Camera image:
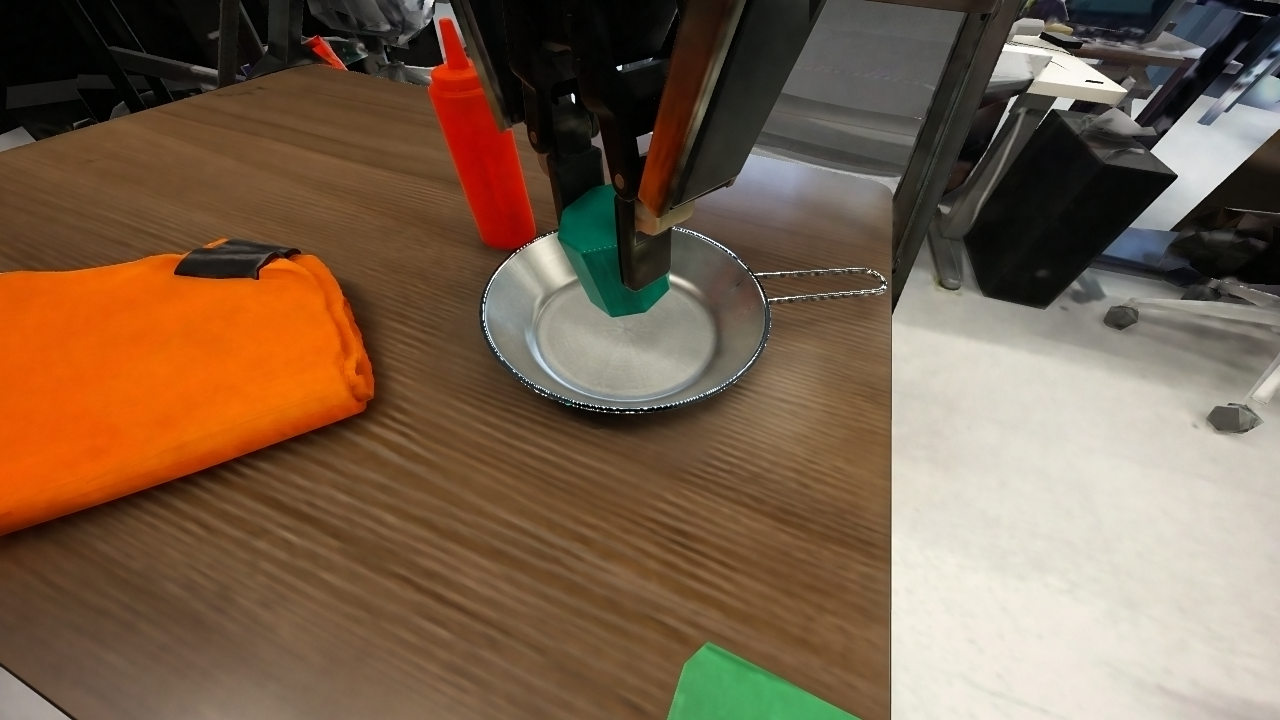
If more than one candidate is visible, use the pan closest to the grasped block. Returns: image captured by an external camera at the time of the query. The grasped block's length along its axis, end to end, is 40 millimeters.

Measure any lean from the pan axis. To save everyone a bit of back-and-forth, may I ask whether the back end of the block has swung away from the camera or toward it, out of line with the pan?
Toward

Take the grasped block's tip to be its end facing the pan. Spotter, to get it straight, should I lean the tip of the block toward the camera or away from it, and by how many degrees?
Toward the camera, 9°

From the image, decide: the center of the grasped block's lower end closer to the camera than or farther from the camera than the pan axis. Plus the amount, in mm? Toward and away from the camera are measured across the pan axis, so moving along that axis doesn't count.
2.2 mm closer

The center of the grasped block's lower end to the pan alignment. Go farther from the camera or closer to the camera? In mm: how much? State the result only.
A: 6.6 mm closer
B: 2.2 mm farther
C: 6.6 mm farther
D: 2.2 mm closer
B

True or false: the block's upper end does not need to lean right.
false

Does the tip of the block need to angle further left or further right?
Further left

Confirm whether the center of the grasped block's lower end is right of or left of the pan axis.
right

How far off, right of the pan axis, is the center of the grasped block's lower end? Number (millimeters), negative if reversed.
1.2
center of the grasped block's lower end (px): (630, 283)
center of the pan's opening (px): (627, 295)
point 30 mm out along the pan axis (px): (628, 240)
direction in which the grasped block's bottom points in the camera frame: [0.24, 0.52, 0.82]
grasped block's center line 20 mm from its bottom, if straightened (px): (631, 246)
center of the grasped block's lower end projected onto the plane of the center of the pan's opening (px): (629, 298)
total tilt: 19 degrees
